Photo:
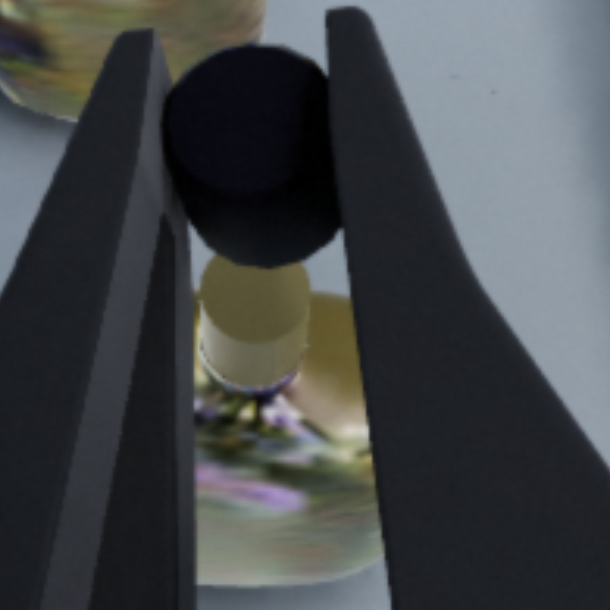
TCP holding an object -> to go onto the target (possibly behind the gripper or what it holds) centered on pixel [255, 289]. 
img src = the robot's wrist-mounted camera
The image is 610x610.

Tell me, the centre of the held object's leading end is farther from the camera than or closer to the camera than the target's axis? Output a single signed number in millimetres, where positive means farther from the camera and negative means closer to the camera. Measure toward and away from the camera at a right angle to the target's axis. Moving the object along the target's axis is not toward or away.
-3.6
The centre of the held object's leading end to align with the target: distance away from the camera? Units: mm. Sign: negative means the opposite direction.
3.6
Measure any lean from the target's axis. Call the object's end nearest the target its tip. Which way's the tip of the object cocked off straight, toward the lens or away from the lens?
Away
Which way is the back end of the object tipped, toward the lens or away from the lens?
Toward the lens
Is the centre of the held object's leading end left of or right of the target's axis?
right
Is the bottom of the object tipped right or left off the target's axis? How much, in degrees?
8° right
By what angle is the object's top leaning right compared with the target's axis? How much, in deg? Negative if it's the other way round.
-8
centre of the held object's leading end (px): x=269, y=188
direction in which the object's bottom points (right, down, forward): [0.15, 0.57, 0.81]
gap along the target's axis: 29.5 mm
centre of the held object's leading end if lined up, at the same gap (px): x=261, y=151
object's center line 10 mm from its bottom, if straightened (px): x=272, y=132
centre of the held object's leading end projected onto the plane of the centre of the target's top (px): x=262, y=323
